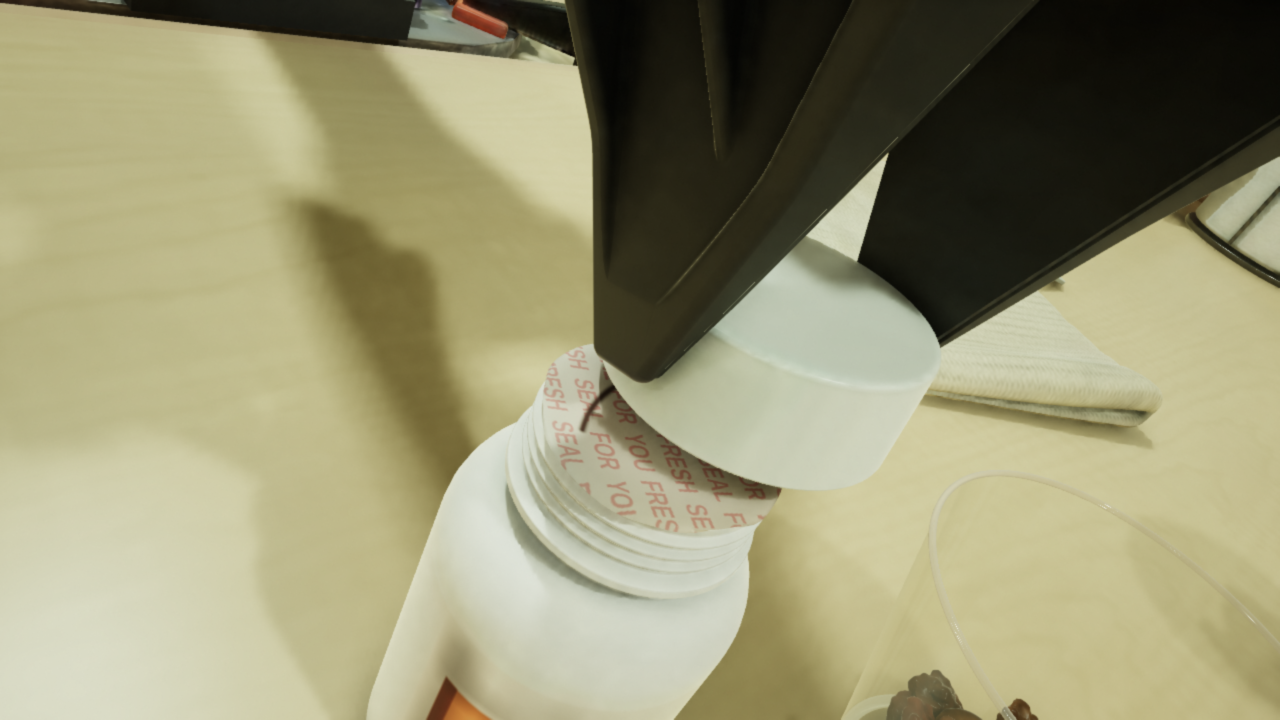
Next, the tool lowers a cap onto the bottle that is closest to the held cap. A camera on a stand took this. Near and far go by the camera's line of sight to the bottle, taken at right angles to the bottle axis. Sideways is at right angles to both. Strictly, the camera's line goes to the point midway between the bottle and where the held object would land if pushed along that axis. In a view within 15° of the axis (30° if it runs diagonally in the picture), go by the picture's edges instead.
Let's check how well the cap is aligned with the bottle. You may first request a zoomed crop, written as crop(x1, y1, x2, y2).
crop(430, 60, 1000, 630)
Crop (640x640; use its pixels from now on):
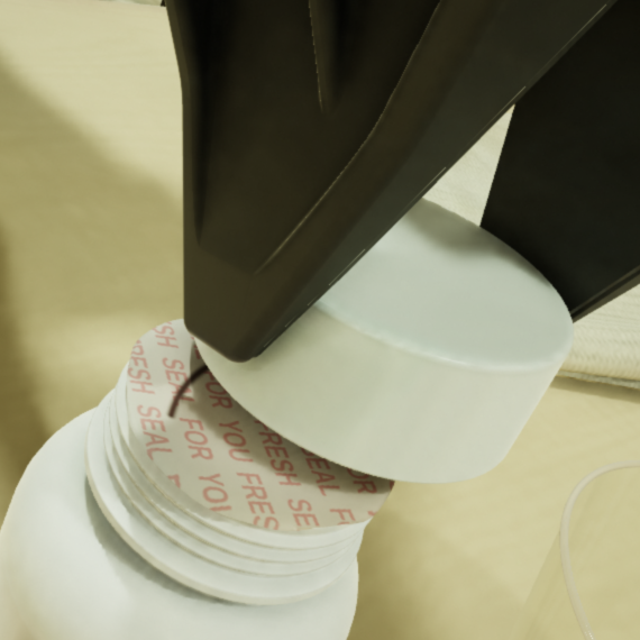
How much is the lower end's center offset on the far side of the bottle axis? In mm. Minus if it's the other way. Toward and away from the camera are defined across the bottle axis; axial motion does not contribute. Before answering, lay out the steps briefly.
Lower end at [353, 363], bottle at [267, 414]
Gap along the axis ≈ 5.5 mm
Pushed straight on, it lands at [335, 393]
Its miss has a component of 52.6 px farther from the camera
Scale that way ≈ 4.54 px/mm
Offset = 52.6 / 4.54 = 11.6 mm
Final answer: +11.6
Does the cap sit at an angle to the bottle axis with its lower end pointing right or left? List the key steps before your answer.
Lower end at [353, 363]
10 mm back along its center line: [383, 301]
If it were straight, that would be at [389, 305]
The difference has a component of 6.9 px left
At about 8.08 px/mm, that's 6.9 / 8.08 = 0.9 mm
Its tail end leans asin(0.9 / 10) = 5° that way, so its lower end points right
Final answer: right
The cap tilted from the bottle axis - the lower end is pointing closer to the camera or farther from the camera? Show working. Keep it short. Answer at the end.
Lower end at [353, 363]
10 mm back along its center line: [383, 301]
If it were straight, that would be at [389, 305]
The difference has a component of 1.5 px farther from the camera
At about 3.78 px/mm, that's 1.5 / 3.78 = 0.4 mm
Its tail end leans asin(0.4 / 10) = 2° that way, so its lower end points closer to the camera
Final answer: closer
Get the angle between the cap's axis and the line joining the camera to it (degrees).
60
